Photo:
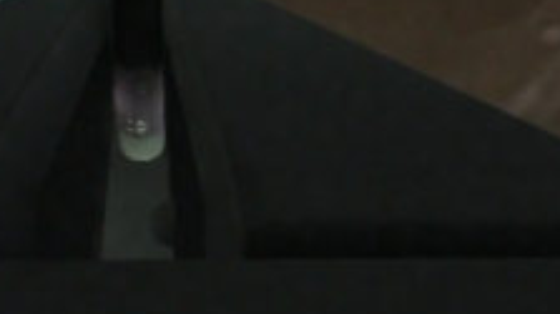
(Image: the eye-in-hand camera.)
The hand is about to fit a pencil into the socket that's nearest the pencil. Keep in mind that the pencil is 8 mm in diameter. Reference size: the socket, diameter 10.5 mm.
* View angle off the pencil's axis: 45°
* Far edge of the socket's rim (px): (171, 196)
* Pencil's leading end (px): (142, 146)

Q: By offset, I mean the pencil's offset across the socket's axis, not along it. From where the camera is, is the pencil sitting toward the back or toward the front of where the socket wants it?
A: front
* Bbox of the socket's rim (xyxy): [148, 195, 209, 247]
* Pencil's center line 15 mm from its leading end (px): (140, 71)

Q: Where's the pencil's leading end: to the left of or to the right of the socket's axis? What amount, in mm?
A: 2.2 mm left

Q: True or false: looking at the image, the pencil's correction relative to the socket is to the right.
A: True
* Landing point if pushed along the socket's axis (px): (169, 234)
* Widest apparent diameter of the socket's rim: 63 px
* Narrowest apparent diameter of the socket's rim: 50 px

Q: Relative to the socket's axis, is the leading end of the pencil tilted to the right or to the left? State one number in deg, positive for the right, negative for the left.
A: -11

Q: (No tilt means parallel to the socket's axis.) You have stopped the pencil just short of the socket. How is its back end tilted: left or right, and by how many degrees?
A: Right, 11°
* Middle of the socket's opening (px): (179, 220)

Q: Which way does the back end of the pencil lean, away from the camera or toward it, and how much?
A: Toward the camera, 3 degrees.

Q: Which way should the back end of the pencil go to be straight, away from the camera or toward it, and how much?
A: Away from the camera, 3 degrees.
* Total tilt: 12°
